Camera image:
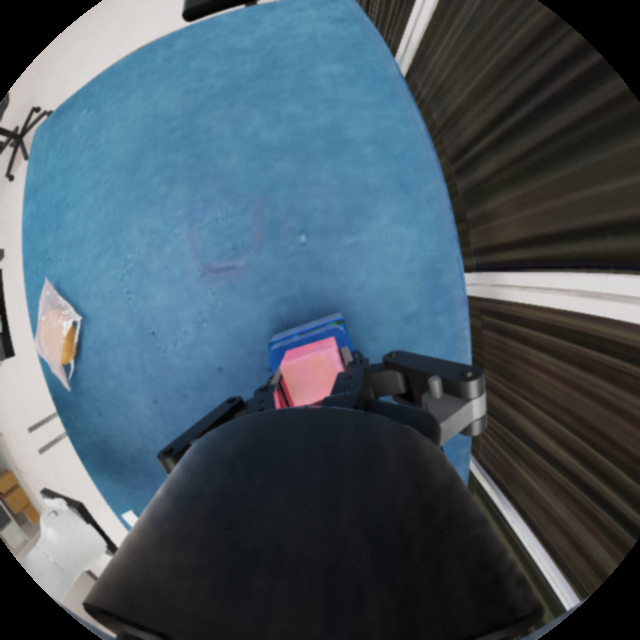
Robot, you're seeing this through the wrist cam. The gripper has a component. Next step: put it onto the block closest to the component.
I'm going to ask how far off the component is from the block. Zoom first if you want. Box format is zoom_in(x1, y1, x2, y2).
zoom_in(230, 250, 420, 440)
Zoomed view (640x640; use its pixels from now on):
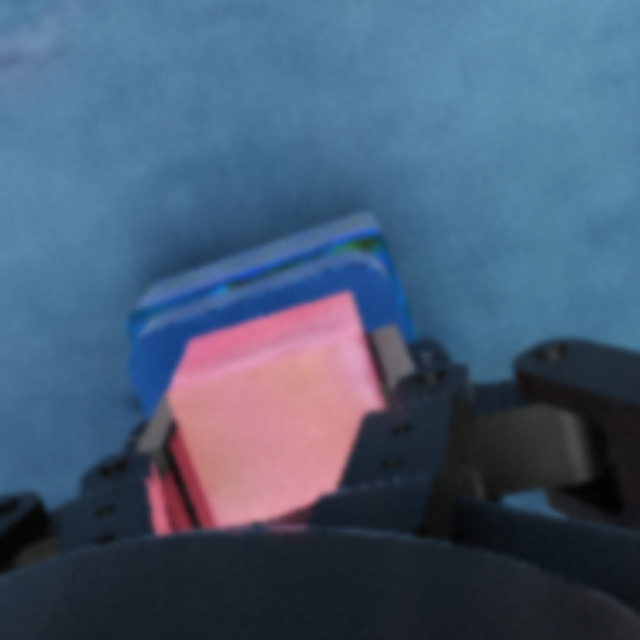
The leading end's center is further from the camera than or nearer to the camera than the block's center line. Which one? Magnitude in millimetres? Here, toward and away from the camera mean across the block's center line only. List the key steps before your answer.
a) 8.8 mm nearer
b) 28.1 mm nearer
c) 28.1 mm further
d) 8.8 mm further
Leading end at (294, 391), block at (293, 426)
Gap along the axis ≈ 2.5 mm
Pushed straight on, it lands at (294, 388)
Its miss has a component of 38.2 px nearer to the camera
Scale that way ≈ 4.33 px/mm
Offset = 38.2 / 4.33 = 8.8 mm
Answer: a
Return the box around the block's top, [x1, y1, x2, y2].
[113, 250, 465, 578]
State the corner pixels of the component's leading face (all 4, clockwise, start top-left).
(188, 339), (350, 289), (397, 441), (242, 486)
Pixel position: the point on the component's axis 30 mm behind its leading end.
(293, 444)
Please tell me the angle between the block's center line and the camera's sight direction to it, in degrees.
21°
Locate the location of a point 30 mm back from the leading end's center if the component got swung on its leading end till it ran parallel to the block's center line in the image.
(291, 444)
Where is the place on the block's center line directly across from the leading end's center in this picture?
(293, 430)
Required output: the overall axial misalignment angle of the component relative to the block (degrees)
1°
